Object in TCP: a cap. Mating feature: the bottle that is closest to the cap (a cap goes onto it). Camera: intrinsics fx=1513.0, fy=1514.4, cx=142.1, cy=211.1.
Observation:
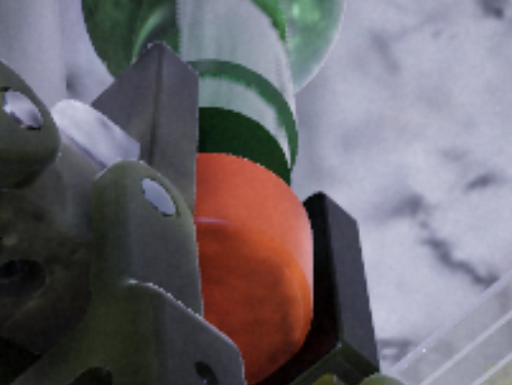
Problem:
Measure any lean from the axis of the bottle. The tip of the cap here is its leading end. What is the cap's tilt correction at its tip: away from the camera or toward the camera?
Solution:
The tip needs 7° away from the camera.
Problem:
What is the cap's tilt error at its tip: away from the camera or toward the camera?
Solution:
The tip is off by 7° toward the camera.
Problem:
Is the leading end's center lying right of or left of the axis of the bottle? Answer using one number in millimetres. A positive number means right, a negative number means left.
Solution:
0.4
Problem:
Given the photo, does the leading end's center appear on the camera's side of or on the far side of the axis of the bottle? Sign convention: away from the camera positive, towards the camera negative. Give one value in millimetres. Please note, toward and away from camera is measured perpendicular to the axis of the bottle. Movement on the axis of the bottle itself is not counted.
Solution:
0.1
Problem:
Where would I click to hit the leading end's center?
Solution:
[208, 240]
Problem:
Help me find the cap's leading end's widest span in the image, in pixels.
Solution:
206
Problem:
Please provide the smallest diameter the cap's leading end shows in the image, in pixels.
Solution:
170
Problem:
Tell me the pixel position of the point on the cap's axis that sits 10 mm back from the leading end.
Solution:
[204, 286]
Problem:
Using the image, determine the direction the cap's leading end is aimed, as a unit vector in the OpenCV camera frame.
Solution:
[0.09, -0.54, 0.84]
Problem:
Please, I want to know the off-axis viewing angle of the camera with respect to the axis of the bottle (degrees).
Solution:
25
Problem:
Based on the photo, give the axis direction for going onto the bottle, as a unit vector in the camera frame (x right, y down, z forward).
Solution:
[0.05, -0.43, 0.90]
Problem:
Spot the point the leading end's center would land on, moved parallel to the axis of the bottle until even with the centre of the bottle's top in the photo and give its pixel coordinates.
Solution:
[209, 185]
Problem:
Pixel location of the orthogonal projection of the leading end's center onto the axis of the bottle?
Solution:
[205, 239]
